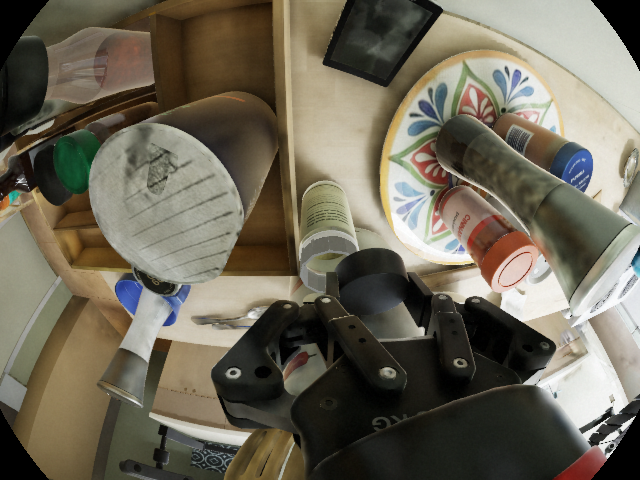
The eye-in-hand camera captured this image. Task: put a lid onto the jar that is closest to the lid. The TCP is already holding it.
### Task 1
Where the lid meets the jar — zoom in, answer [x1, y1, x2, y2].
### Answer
[250, 140, 500, 390]
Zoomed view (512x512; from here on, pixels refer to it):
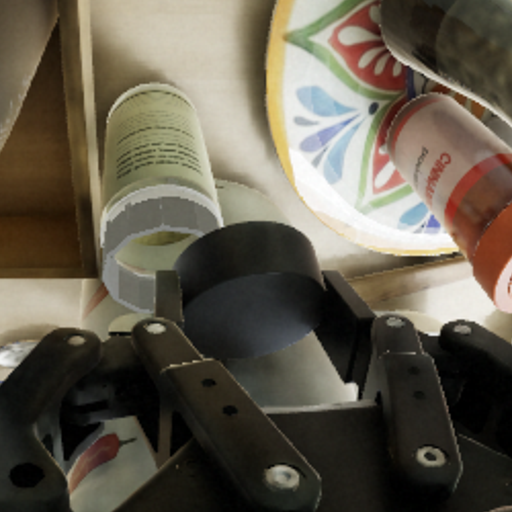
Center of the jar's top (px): x=166, y=275
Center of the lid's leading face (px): x=243, y=272
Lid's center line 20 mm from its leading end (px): x=253, y=321
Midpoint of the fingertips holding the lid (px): x=245, y=295
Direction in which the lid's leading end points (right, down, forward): [-0.02, -0.68, 0.73]
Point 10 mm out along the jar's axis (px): x=168, y=296
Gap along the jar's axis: 4.6 mm
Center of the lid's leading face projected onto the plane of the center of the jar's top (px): x=241, y=262
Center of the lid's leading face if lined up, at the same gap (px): x=167, y=285
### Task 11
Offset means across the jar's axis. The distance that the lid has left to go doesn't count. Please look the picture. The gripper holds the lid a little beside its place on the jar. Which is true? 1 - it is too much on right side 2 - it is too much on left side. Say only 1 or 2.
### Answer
1
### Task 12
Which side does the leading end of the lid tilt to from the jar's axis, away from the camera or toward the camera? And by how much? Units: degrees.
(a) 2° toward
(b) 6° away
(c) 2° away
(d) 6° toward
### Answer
d
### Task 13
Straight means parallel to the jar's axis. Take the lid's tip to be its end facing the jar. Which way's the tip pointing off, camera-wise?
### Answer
Toward the camera.
